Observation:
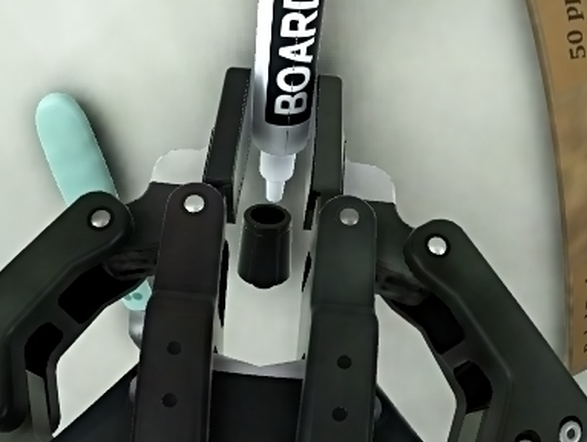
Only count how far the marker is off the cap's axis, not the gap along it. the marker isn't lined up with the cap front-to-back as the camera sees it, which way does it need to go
forward, toward the camera
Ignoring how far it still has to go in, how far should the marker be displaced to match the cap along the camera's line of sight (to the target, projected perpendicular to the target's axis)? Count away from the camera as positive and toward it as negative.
-5.9 mm
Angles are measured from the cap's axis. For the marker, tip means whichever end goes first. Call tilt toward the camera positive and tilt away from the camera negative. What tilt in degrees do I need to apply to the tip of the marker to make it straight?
+13°
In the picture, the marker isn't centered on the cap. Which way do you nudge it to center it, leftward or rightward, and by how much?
Leftward, 1.6 mm
